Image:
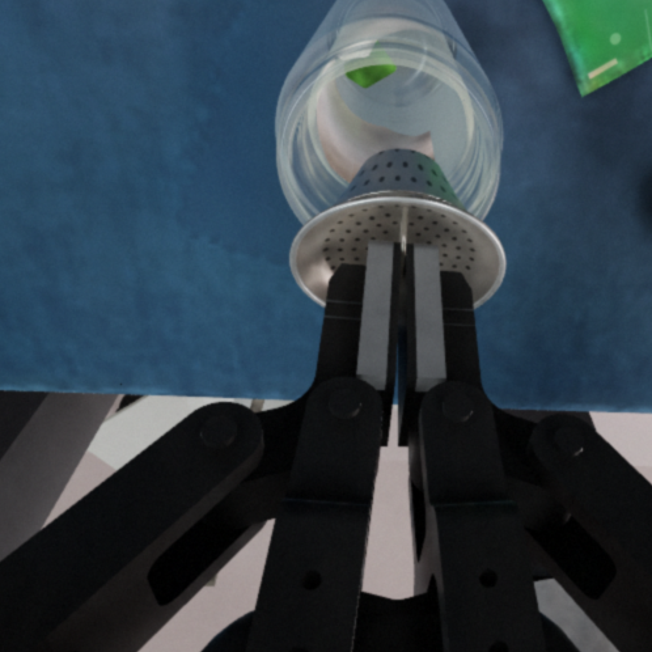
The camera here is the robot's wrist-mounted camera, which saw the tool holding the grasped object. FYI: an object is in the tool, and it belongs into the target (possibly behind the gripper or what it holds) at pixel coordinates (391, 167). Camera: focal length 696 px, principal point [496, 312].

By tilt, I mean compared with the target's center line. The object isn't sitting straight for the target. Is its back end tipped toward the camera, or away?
Away
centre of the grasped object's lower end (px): [401, 179]
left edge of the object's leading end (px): [356, 177]
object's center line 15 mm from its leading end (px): [400, 227]
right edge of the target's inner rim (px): [489, 169]
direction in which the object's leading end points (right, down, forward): [-0.06, -0.84, 0.54]
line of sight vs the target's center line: 18 degrees
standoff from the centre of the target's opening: 8.2 mm
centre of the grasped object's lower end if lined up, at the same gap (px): [391, 178]
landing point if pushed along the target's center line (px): [401, 168]
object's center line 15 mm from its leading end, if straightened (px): [402, 201]
